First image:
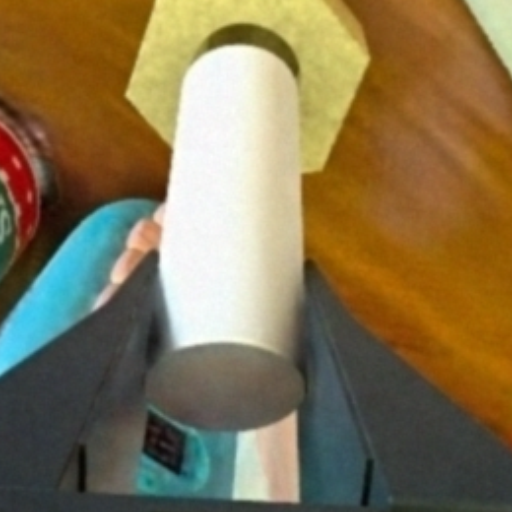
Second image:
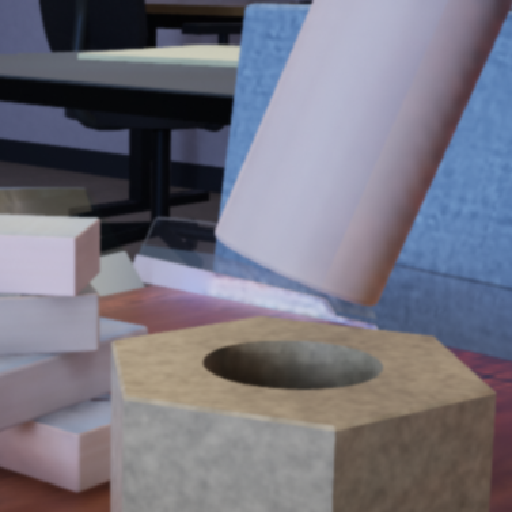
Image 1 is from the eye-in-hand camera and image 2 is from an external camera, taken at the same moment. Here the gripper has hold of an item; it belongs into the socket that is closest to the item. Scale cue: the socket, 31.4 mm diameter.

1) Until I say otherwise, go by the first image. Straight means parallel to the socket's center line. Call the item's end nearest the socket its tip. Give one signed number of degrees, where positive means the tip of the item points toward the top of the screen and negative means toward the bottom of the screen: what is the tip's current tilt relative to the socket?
22
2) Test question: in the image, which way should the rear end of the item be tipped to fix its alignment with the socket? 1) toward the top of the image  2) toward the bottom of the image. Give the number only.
1
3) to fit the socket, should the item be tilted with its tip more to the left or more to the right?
right
